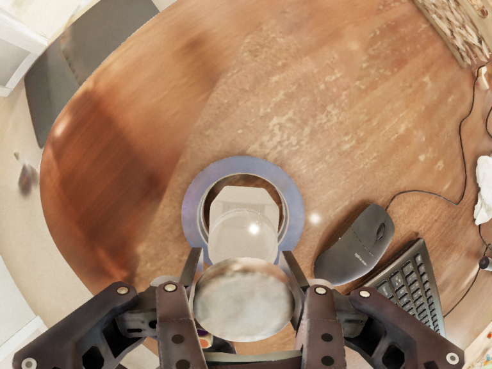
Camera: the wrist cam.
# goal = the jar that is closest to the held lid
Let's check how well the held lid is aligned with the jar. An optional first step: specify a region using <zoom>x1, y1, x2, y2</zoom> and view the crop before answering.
<zoom>120, 159, 330, 369</zoom>
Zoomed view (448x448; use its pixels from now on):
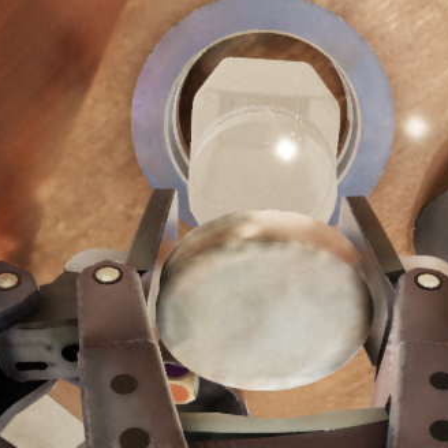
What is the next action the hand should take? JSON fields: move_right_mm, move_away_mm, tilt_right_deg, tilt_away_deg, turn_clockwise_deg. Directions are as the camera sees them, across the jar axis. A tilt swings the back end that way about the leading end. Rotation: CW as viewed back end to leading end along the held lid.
{"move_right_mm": -0.6, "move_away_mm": -16.6, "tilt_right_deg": -1, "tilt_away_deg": -6, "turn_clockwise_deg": 0}
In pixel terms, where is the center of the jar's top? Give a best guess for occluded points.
(262, 194)
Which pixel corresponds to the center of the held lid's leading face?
(263, 295)
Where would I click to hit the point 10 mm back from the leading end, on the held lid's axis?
(263, 326)
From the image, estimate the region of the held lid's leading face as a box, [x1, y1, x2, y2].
[160, 207, 366, 361]
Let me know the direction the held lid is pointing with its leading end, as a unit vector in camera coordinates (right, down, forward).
[-0.02, -0.20, 0.98]
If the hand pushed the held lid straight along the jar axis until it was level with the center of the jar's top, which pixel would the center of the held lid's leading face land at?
(263, 253)
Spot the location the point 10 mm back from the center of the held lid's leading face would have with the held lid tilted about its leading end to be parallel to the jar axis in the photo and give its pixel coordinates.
(263, 322)
